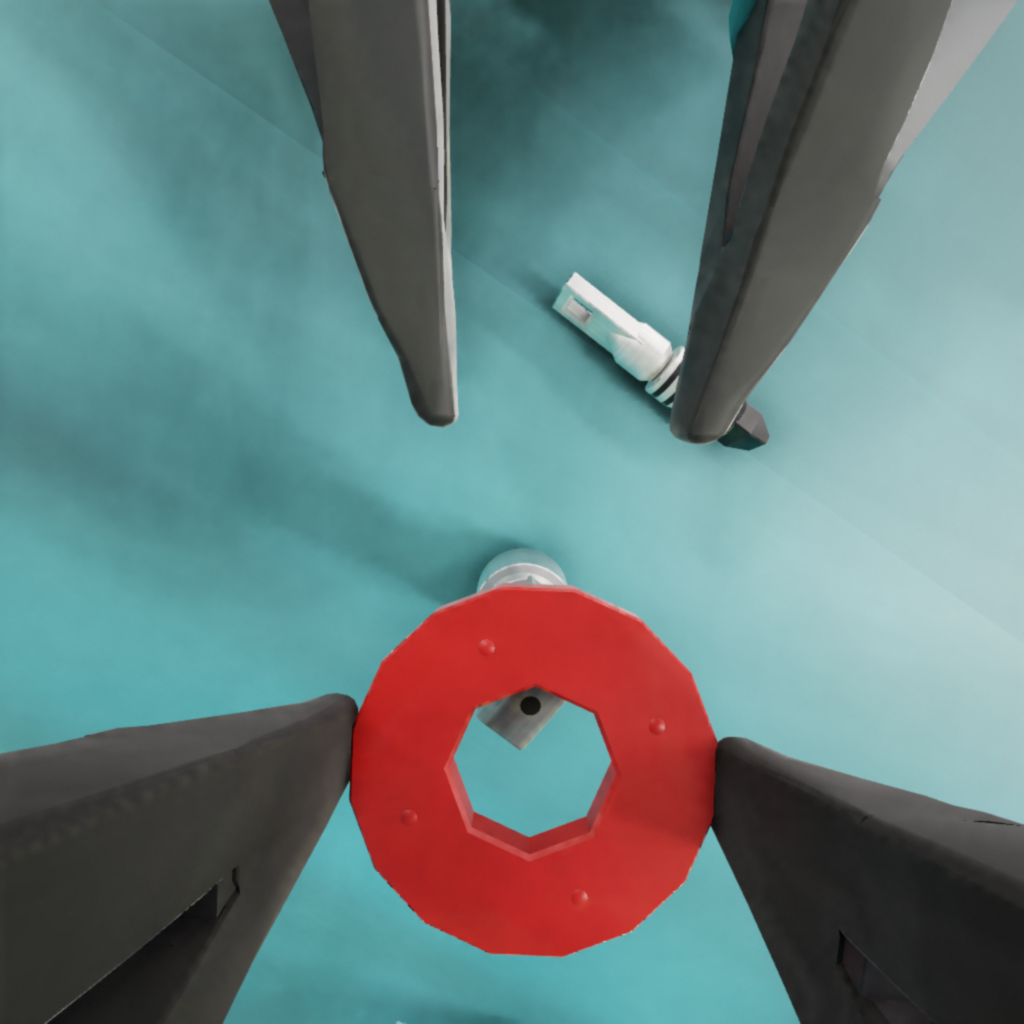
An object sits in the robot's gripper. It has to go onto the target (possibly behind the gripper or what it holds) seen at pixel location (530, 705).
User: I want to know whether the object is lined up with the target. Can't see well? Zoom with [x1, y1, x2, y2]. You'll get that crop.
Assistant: [310, 484, 850, 1024]
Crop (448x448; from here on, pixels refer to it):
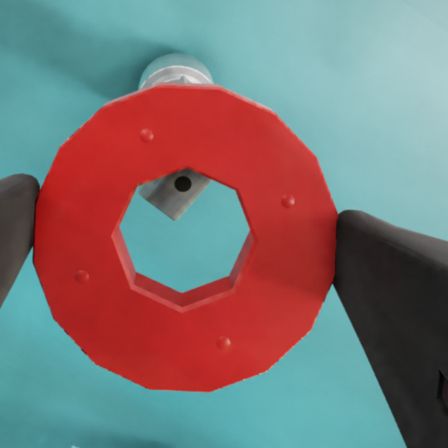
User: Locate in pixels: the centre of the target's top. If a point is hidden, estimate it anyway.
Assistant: [183, 184]
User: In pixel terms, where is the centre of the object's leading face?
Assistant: [183, 224]
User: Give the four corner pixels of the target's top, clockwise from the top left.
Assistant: [191, 143], [224, 170], [175, 223], [141, 197]
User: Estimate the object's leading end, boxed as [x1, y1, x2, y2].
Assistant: [41, 81, 327, 369]
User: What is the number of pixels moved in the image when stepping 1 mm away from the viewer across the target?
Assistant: 5.3
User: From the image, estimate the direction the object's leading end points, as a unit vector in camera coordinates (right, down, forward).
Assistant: [0.01, 0.01, 1.00]
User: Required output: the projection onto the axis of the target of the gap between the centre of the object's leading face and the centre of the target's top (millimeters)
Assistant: 11.7
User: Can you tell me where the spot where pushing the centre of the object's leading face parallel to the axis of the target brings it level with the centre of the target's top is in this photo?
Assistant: [181, 185]
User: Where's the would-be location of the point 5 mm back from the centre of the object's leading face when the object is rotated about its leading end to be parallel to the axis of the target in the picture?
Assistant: [185, 246]
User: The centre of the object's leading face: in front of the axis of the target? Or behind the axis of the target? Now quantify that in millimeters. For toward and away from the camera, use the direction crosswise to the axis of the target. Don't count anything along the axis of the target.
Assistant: 0.2 mm behind
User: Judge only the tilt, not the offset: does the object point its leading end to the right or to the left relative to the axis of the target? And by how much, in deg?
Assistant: 0°
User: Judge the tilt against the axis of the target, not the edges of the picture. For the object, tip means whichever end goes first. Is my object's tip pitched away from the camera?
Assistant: Yes.
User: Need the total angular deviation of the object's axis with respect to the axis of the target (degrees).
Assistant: 11
